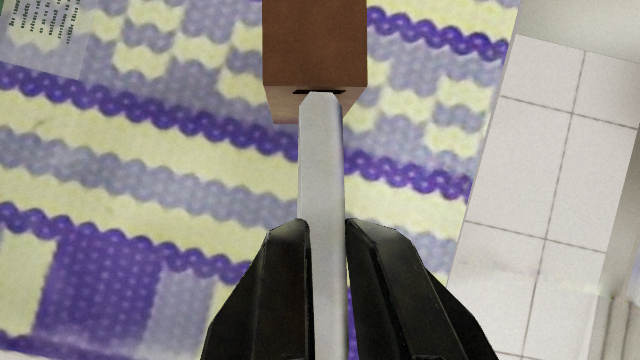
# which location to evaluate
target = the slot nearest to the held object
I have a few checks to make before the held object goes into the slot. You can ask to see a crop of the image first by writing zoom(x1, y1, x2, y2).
zoom(230, 50, 460, 280)
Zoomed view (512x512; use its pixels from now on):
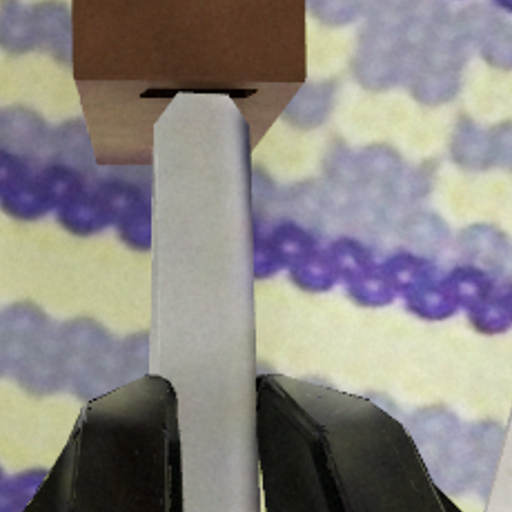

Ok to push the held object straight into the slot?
Not yet. Roll the held object 5° anticlockwise, as seen from its rear end. Then slide it straight in.

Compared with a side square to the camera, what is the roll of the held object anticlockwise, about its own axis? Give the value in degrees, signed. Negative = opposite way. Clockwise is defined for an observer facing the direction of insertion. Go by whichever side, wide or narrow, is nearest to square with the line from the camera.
-10

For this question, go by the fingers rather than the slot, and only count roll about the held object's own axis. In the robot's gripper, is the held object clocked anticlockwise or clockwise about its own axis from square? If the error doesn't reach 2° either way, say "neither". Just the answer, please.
Clockwise
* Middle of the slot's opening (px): (197, 93)
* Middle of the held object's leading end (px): (201, 95)
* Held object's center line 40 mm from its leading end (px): (203, 444)
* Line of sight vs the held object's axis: 77°
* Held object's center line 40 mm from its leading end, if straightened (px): (204, 444)
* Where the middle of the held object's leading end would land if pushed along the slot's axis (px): (201, 92)
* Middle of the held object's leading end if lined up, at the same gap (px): (197, 95)
